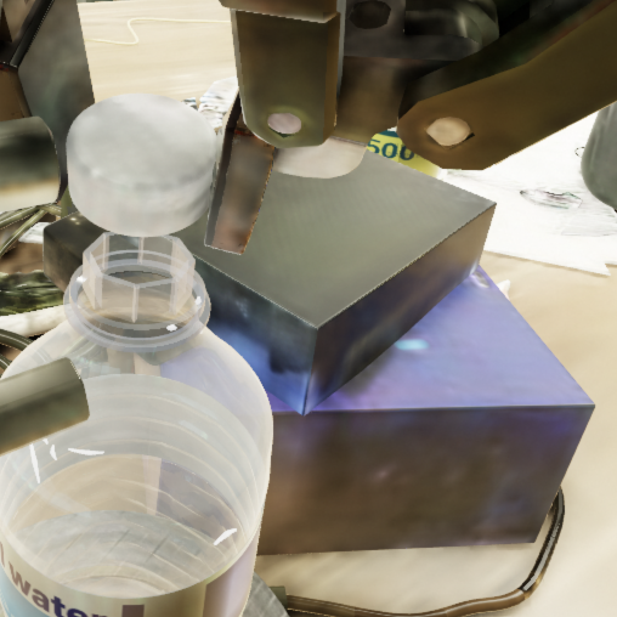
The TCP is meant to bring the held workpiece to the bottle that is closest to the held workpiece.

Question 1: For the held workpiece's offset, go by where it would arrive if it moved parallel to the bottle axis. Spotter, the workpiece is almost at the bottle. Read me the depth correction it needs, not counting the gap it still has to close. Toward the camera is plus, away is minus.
-2.9 mm

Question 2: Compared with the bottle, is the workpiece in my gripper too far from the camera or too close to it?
It's too close to the camera.

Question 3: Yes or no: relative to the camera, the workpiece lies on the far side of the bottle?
No

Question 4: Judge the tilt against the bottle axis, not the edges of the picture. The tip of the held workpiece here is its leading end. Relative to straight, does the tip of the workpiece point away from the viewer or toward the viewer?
away
